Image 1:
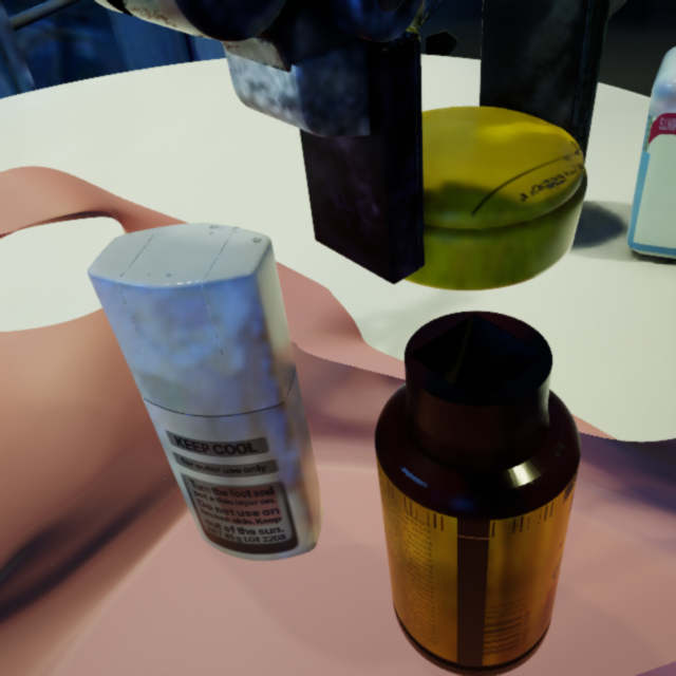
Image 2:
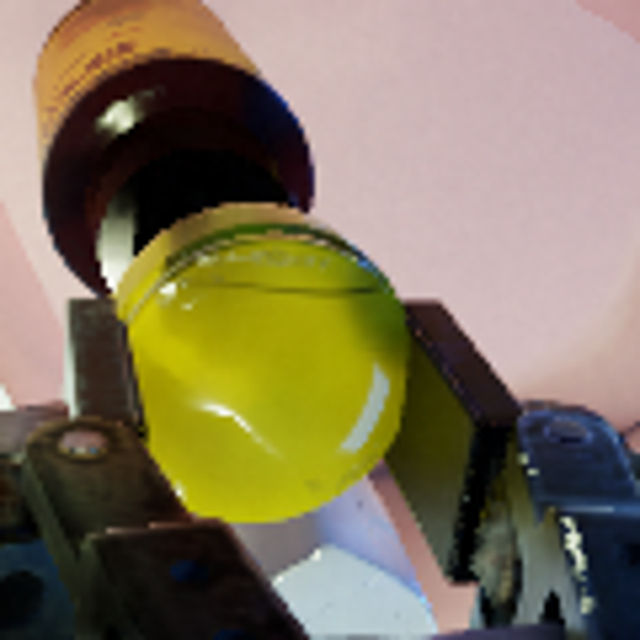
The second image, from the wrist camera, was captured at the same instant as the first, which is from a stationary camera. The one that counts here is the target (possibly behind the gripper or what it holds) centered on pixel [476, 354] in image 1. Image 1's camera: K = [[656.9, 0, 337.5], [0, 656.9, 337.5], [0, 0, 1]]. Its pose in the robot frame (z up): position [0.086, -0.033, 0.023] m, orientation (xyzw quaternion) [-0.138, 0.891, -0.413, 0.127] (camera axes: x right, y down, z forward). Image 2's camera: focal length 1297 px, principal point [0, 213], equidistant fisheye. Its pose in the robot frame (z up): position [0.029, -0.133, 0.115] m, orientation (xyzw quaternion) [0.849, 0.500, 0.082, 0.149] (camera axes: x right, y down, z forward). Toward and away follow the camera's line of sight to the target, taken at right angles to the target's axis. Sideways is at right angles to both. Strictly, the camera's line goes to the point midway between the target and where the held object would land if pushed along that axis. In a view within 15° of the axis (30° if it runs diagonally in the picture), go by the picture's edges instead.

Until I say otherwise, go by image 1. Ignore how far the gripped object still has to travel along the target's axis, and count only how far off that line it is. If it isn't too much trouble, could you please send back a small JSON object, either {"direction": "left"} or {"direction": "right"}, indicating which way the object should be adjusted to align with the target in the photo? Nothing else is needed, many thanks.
{"direction": "right"}
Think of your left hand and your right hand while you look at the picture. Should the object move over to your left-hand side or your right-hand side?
It should move over to the right-hand side.
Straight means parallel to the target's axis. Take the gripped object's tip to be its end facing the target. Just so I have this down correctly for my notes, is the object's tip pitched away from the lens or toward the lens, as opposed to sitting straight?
Away
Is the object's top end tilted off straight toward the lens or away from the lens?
Toward the lens, 4 degrees.
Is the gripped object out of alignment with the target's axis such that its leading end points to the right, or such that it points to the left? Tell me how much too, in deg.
2° left
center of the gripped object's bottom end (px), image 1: [463, 223]
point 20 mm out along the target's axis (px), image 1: [478, 278]
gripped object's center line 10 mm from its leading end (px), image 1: [465, 176]
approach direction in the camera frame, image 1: [0.11, 0.77, 0.63]
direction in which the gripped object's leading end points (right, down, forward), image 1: [0.08, 0.73, 0.68]
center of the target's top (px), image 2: [199, 244]
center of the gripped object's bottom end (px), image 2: [245, 347]
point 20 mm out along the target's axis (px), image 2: [218, 294]
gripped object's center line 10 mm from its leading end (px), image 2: [259, 375]
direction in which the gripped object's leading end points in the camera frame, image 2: [-0.01, -0.27, 0.96]
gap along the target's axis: 32.5 mm
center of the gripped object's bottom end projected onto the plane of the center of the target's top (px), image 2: [211, 258]
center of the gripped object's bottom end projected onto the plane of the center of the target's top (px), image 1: [462, 354]
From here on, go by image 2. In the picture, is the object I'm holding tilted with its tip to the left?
Yes
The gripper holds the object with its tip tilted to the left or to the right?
The tip is tilted to the left.
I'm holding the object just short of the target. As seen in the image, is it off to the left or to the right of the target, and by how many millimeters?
To the right, 0.9 mm
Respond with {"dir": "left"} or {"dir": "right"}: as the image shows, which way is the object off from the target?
{"dir": "right"}
